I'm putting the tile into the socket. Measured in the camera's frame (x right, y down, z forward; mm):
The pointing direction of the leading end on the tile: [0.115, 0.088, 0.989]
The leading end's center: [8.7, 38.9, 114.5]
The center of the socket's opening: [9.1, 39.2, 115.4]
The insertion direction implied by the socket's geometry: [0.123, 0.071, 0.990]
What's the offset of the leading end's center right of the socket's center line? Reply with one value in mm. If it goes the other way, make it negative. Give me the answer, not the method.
-0.3

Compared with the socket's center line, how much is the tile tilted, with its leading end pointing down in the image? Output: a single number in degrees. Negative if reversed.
1

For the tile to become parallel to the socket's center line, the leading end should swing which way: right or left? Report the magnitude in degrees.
0°
